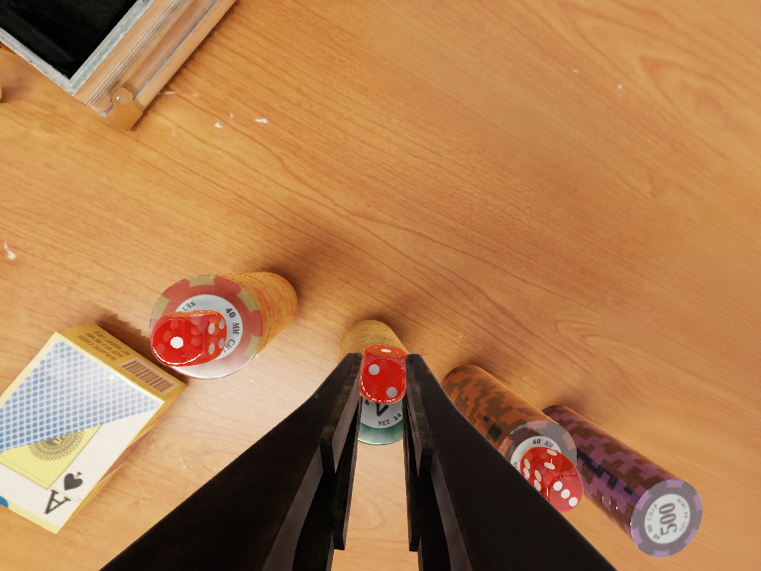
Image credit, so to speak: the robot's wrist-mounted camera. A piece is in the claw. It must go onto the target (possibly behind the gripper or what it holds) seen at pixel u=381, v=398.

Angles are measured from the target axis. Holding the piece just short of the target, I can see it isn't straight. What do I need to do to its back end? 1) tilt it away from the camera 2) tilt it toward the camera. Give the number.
1

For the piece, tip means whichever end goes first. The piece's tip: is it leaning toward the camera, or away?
away

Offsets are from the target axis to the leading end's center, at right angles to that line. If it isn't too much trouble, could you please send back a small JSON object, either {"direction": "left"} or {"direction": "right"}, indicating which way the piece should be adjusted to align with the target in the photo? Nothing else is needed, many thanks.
{"direction": "left"}

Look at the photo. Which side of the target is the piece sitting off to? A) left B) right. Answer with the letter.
B

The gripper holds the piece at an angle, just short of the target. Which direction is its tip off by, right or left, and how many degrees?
Right, 7 degrees

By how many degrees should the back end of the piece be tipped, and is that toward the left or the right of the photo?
7°, toward the right.

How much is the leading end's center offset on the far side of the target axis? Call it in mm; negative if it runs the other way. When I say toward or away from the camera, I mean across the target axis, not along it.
-15

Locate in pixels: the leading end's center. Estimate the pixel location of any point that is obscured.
[383, 364]

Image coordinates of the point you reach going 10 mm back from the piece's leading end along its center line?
[383, 374]

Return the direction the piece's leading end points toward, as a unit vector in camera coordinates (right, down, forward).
[0.02, -0.04, 1.00]

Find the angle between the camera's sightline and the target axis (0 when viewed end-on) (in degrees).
28

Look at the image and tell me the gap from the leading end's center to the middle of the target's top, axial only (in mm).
3

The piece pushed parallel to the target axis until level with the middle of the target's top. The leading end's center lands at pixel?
[382, 362]

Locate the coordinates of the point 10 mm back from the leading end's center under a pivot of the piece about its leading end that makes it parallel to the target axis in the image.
[386, 374]
